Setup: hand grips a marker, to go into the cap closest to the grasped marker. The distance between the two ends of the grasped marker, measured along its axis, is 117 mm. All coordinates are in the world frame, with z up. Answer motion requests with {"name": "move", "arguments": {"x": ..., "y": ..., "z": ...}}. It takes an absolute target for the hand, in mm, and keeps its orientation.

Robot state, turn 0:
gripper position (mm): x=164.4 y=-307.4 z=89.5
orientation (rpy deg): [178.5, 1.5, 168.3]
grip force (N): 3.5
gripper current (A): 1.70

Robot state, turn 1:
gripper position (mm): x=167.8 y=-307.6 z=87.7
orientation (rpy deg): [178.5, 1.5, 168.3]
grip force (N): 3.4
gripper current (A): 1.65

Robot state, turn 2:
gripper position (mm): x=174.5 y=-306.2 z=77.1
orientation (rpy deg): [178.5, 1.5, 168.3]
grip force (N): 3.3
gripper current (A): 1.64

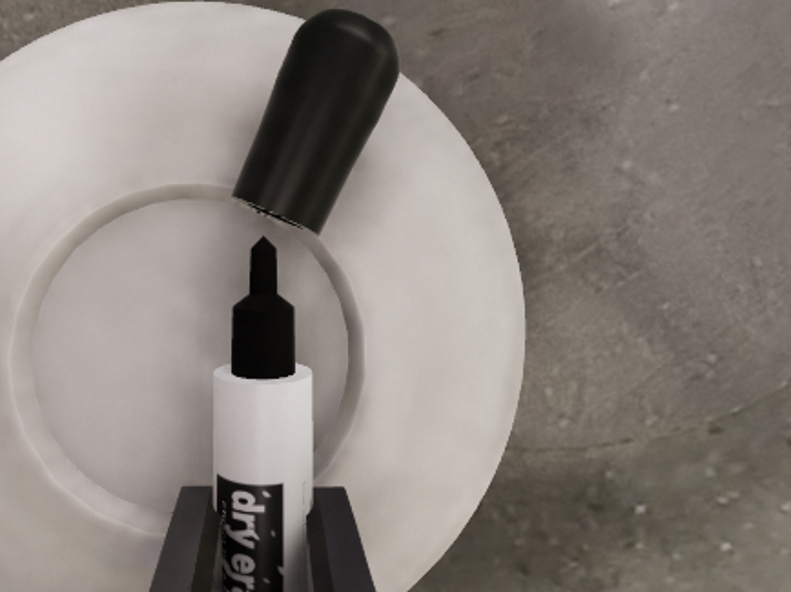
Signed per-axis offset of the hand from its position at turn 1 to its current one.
x=6.7 y=1.4 z=-10.6
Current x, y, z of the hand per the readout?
x=174.5 y=-306.2 z=77.1
